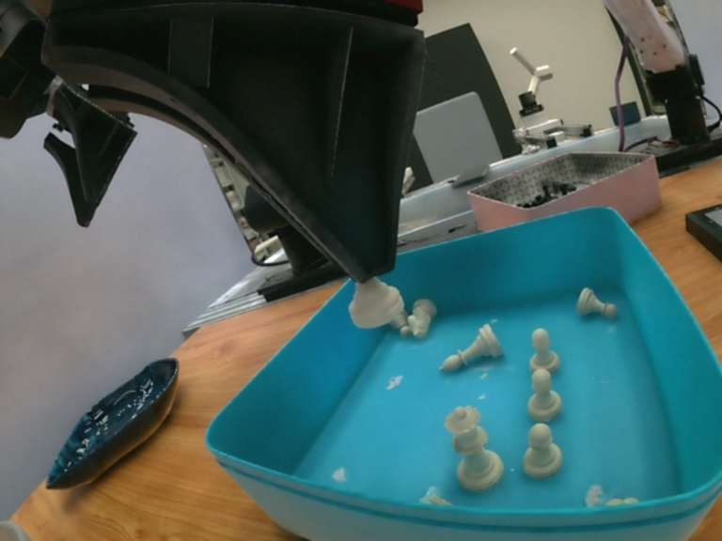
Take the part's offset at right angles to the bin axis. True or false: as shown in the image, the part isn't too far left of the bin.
False
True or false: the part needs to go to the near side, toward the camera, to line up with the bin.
False
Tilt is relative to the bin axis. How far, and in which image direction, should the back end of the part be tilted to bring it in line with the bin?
3° to the left
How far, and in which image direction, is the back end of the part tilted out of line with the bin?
3° to the right
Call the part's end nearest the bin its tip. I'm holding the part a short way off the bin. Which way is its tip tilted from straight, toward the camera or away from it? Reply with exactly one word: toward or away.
away
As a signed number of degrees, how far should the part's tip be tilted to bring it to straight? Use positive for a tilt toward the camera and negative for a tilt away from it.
+3°
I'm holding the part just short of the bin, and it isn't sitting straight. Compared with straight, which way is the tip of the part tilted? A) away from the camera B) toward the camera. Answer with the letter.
A
